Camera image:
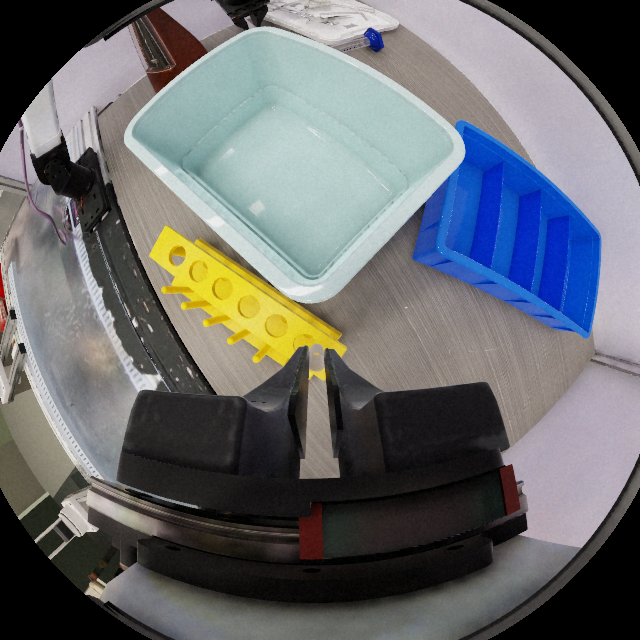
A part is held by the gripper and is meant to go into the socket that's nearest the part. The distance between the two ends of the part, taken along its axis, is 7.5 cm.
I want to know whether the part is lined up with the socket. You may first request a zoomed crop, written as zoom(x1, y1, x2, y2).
zoom(270, 290, 370, 390)
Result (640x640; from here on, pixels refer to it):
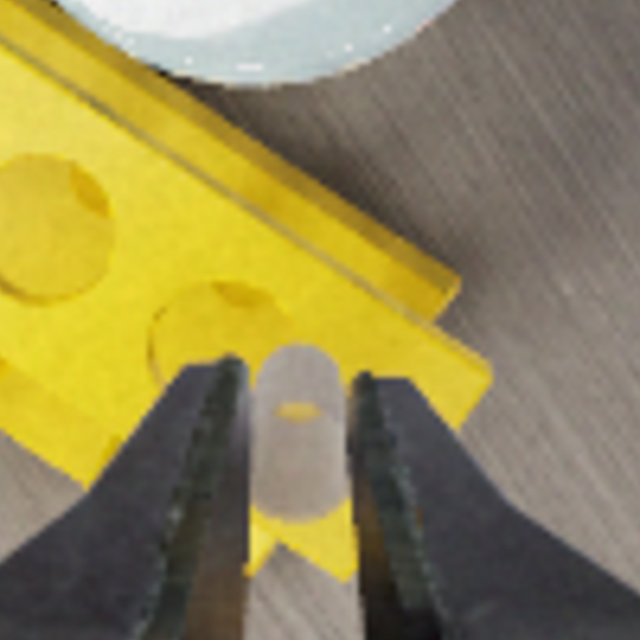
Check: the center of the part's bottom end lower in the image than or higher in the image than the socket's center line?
lower
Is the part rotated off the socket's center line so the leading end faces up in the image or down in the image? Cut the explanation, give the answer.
down
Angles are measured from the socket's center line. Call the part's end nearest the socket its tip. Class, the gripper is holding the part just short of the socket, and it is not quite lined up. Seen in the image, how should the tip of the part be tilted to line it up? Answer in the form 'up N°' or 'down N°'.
up 7.6°
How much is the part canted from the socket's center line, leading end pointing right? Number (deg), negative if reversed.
-0.6
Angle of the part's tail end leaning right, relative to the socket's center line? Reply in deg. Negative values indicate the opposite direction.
0.6
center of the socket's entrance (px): [223, 353]
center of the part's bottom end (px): [299, 381]
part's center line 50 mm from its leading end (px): [297, 426]
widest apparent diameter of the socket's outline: 150 px
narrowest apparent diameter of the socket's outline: 145 px
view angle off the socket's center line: 12.6°
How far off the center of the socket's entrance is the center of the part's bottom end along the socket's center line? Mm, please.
Unclear when looking along the axis: about 0 to 16 mm. A look from the side would settle it.
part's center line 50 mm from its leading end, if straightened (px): [293, 486]
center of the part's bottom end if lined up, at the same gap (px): [219, 368]
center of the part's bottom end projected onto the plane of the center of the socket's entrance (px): [300, 366]
